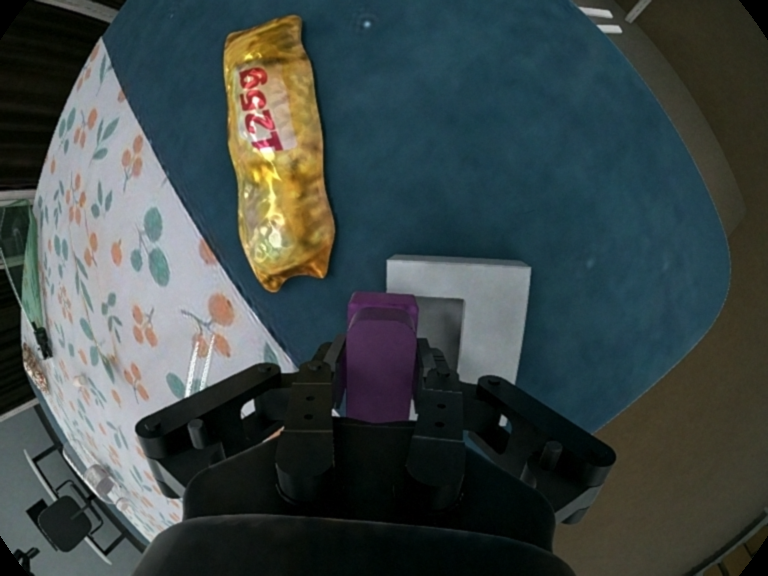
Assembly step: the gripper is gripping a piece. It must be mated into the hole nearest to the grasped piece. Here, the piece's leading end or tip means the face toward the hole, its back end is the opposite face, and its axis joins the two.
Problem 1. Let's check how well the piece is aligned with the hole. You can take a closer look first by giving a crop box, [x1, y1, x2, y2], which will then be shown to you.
[300, 220, 520, 440]
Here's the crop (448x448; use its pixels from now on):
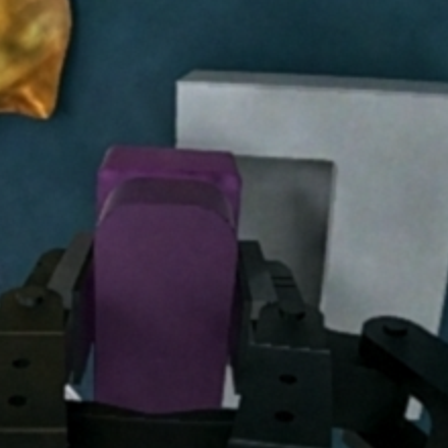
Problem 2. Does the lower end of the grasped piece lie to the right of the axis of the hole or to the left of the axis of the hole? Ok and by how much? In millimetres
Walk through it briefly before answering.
Leading end at [165, 266], hole at [269, 270]
Gap along the axis ≈ 11.8 mm
Pushed straight in, it lands at [175, 249]
Its miss has a component of 96.2 px to the left
Scale that way ≈ 3.66 px/mm
Offset = 96.2 / 3.66 = 26.3 mm
Final answer: left, 26.3 mm
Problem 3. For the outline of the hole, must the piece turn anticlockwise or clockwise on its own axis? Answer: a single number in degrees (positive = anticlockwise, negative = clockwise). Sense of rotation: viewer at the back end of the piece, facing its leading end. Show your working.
Across its leading end, its midline runs from [105, 262] to [226, 268]
Matched to the hole, that would run from [105, 264] to [226, 266]
So it's rolled about 2° clockwise
Final answer: 2
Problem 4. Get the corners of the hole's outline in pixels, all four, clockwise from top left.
[214, 153], [338, 160], [316, 373], [207, 363]
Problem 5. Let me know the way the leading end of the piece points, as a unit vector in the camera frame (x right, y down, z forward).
[0.02, -0.23, 0.97]
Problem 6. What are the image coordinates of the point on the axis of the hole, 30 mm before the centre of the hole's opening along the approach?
[260, 323]
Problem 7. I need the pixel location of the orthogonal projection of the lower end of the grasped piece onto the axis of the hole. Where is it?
[266, 289]
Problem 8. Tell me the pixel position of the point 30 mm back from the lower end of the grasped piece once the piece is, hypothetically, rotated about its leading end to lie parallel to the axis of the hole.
[136, 320]
